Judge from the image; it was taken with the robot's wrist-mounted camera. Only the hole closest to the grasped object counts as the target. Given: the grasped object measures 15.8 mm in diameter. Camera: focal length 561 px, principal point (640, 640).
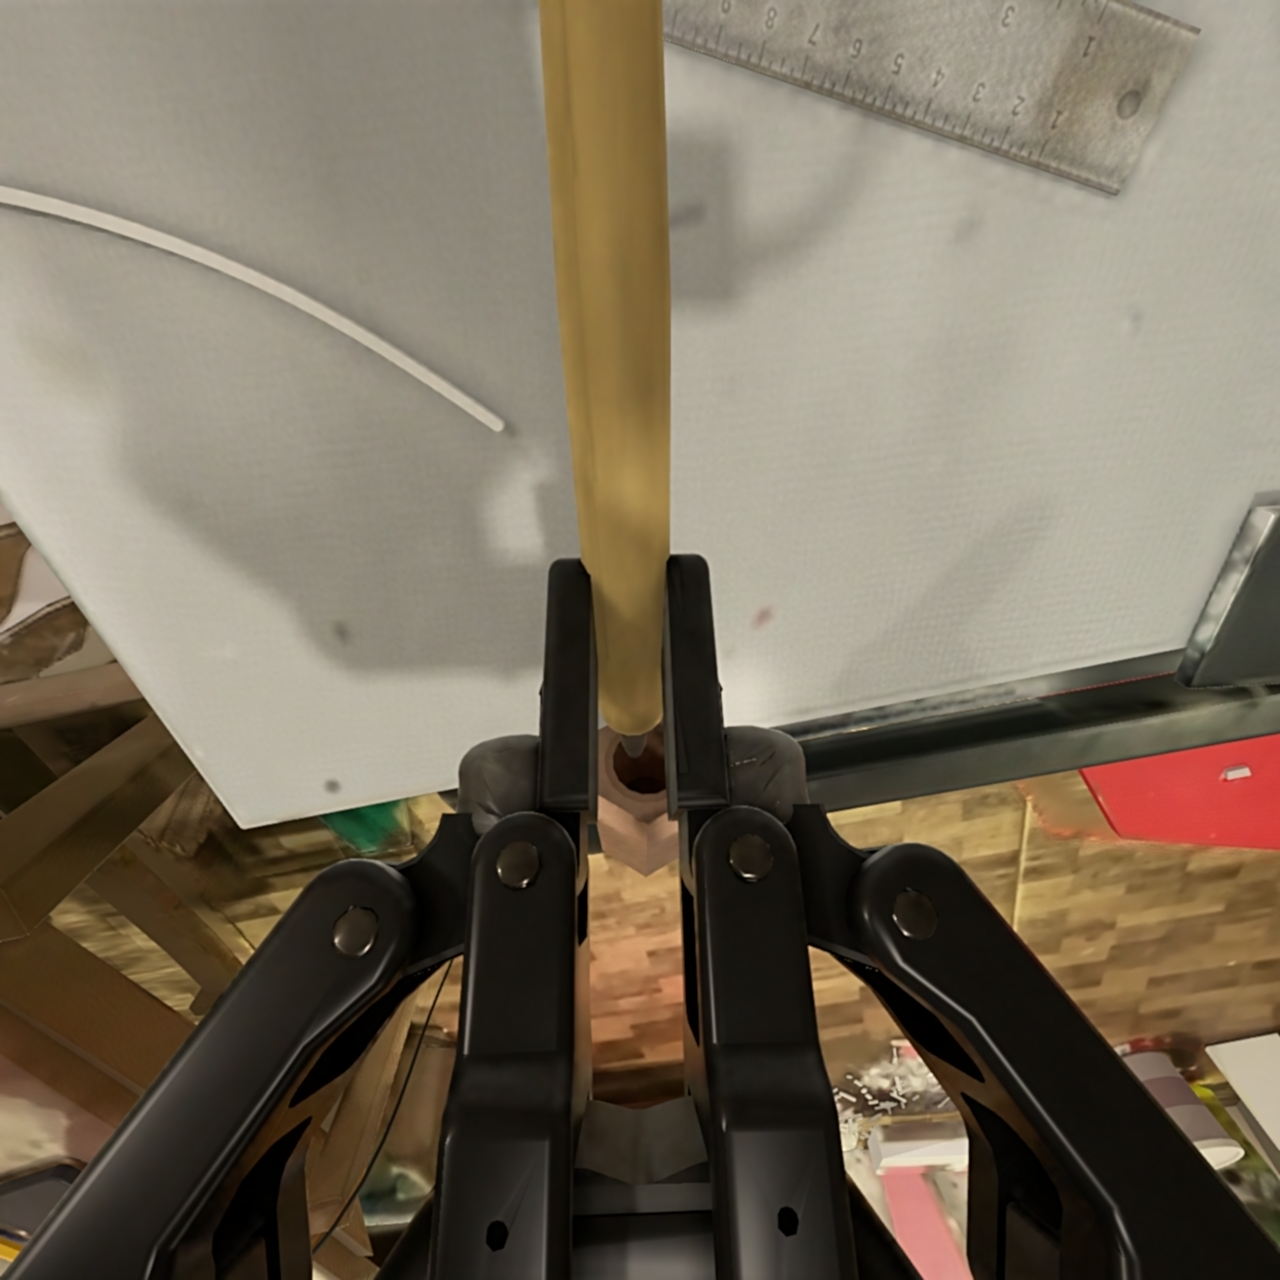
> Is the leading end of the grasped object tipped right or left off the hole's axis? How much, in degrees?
1 deg right
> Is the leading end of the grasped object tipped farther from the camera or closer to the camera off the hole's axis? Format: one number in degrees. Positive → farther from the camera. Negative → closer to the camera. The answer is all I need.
-4
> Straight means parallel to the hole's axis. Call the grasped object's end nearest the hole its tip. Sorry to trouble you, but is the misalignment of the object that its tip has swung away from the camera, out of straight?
No
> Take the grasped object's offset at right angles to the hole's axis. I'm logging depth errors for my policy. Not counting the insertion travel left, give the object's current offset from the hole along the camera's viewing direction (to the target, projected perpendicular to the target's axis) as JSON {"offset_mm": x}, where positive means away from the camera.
{"offset_mm": 2.2}
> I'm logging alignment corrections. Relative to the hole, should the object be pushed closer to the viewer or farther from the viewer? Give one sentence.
It should be pushed closer to the viewer.
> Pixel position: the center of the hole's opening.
(647, 760)
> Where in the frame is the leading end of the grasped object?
(634, 751)
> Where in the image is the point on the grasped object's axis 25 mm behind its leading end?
(631, 694)
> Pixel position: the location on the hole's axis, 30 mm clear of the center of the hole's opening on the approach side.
(648, 700)
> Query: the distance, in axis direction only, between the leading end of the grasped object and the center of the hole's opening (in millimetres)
0.5
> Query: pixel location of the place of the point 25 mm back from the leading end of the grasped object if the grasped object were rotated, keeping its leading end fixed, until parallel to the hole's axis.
(633, 701)
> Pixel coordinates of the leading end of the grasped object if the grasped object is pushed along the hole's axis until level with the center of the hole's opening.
(634, 752)
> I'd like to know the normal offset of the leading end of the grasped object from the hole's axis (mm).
3.8
